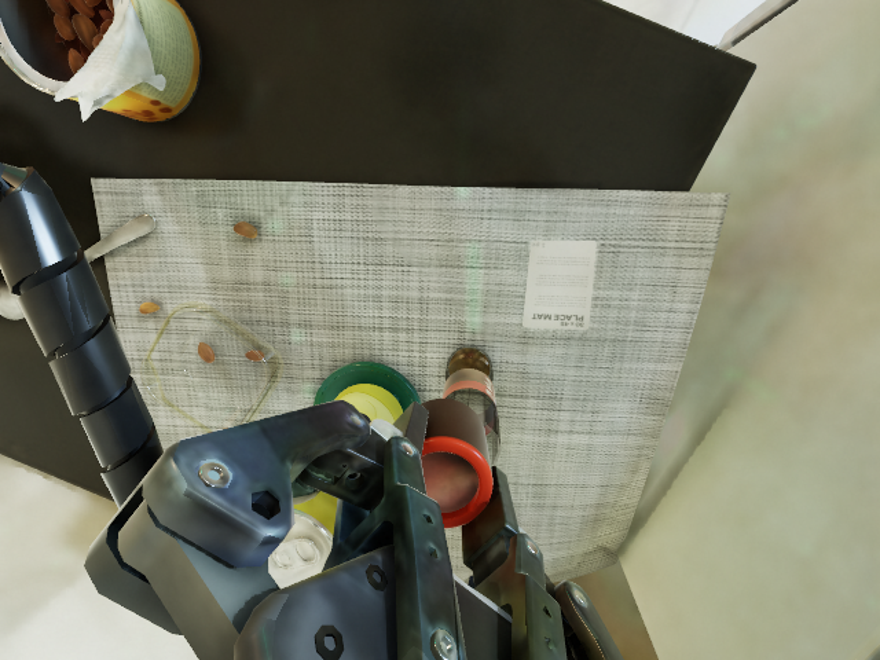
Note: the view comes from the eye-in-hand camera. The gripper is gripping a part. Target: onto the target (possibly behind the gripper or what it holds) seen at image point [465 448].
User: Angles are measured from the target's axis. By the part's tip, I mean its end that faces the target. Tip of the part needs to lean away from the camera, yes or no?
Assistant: No

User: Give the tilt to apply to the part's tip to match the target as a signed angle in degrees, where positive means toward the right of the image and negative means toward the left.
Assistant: +3°

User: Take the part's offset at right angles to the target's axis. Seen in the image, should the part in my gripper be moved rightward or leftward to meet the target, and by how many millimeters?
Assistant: Rightward, 10.9 mm

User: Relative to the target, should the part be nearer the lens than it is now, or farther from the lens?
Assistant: Farther

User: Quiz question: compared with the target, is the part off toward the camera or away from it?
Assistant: Toward it

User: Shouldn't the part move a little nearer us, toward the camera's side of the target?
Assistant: No
